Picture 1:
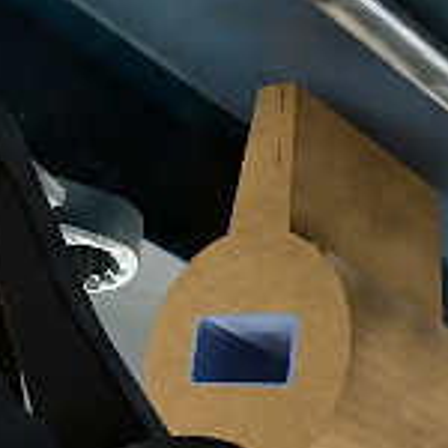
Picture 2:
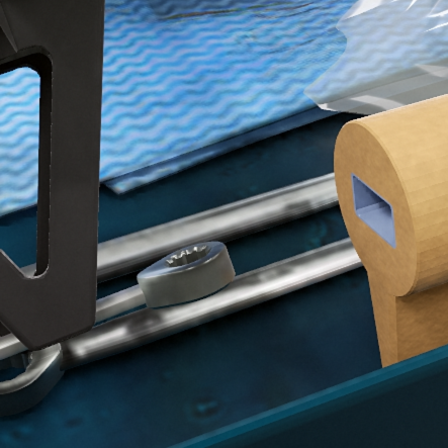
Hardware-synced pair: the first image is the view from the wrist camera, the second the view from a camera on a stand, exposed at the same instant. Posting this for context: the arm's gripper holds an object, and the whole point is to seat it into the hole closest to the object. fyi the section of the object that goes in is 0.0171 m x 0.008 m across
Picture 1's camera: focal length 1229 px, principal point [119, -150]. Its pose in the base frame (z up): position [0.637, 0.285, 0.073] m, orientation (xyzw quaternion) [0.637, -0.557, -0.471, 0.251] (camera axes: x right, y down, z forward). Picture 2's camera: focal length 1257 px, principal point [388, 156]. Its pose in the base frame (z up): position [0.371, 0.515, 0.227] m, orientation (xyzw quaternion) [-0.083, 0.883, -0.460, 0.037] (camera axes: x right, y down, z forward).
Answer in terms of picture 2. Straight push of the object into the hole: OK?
No. Tilt the object's back end 4.0° toward the top of the picture and 8.4° to the near side, pivoting on its leading end. Twist it 14.3° clockwise, as seen from its back end. Shift the object 2.1 mm to the near side. Then push it straight in.
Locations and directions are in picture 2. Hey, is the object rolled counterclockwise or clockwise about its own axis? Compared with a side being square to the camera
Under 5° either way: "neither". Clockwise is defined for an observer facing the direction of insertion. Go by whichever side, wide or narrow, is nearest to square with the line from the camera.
Clockwise
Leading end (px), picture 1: [115, 267]
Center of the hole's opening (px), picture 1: [242, 349]
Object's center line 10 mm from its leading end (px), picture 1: [78, 235]
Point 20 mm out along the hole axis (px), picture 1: [168, 311]
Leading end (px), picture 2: [229, 258]
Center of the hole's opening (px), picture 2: [373, 210]
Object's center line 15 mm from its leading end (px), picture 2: [166, 283]
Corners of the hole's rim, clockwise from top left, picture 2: [352, 174], [391, 206], [394, 247], [356, 213]
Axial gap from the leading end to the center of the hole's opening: 35.5 mm
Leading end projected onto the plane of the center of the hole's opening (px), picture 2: [371, 214]
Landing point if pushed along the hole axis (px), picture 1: [249, 338]
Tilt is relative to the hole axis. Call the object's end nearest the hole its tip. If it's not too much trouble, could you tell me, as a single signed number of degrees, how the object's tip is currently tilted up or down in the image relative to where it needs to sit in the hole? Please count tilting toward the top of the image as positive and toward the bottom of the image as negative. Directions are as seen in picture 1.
-9.0°
